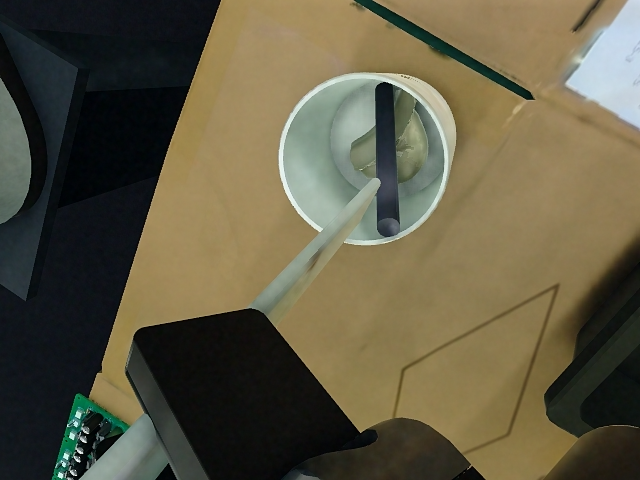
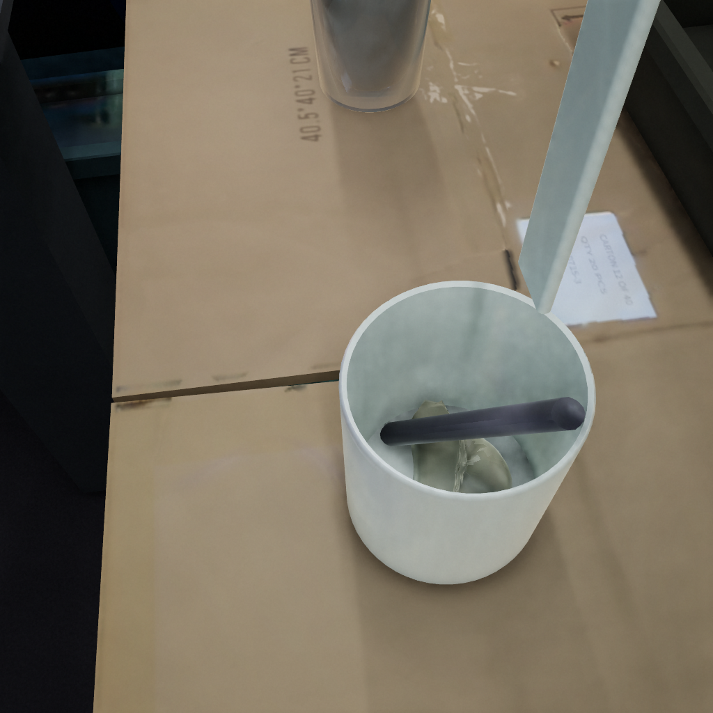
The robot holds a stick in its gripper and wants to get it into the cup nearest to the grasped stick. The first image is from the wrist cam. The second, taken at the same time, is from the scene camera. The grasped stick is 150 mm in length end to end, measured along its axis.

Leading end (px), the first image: (365, 201)
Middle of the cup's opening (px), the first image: (359, 163)
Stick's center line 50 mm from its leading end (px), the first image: (326, 245)
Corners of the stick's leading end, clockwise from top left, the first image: (373, 176), (382, 181), (358, 225), (349, 220)
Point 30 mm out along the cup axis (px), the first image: (342, 176)
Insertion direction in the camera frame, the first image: [0.30, -0.32, 0.90]
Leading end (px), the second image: (533, 286)
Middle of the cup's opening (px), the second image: (466, 379)
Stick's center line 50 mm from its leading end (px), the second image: (575, 145)
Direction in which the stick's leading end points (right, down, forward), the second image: [0.02, 0.54, 0.84]
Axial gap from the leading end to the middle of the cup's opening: 44 mm
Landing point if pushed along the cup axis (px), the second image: (508, 371)
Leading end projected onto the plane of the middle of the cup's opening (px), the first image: (385, 177)
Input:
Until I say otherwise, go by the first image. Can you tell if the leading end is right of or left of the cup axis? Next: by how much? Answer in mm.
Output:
Right, 13 mm
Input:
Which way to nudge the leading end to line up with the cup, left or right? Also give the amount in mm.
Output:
Left, 13 mm
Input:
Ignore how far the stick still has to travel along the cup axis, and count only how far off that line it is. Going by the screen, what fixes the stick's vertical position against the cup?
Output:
Bring it higher
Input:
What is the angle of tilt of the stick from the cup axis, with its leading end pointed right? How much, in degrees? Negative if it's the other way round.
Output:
+1
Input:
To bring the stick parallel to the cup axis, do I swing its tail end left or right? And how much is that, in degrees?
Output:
Right, 1°
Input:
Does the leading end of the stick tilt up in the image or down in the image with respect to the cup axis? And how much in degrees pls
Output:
0°
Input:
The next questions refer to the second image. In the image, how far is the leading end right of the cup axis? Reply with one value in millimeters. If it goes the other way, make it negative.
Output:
+12
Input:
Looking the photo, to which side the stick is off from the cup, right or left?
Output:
Right
